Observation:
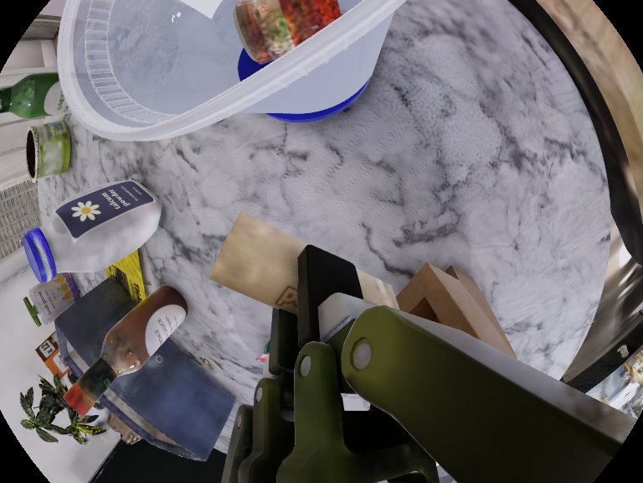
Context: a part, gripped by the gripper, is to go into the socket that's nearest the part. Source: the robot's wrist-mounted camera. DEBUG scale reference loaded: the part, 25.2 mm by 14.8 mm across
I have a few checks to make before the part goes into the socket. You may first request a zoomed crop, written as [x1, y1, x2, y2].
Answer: [210, 110, 560, 460]
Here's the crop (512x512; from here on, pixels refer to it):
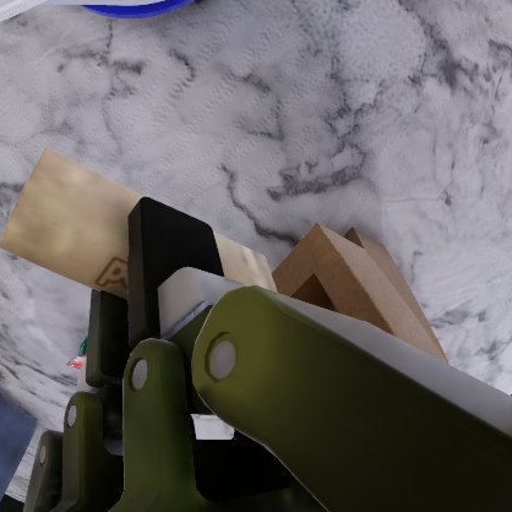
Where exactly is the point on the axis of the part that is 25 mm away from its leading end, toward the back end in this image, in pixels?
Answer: (193,271)
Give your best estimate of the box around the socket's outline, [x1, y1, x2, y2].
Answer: [283, 272, 348, 362]
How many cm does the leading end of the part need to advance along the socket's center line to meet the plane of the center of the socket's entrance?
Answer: 3.47 cm
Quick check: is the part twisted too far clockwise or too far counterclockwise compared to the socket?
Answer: clockwise
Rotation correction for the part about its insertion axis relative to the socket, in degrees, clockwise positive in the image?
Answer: -4
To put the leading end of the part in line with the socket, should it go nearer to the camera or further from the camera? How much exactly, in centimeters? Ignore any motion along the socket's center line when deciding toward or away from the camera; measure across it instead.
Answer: 0.61 cm further
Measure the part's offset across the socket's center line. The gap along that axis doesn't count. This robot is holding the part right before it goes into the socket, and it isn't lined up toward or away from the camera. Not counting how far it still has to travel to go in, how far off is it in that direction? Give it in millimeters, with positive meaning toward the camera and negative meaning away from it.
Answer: +6.1 mm
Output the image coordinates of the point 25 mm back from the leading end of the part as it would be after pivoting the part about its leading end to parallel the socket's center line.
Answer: (193,278)
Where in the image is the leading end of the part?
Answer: (259,299)
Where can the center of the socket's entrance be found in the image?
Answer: (313,316)
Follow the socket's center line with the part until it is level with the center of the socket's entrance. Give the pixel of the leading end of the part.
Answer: (325,318)
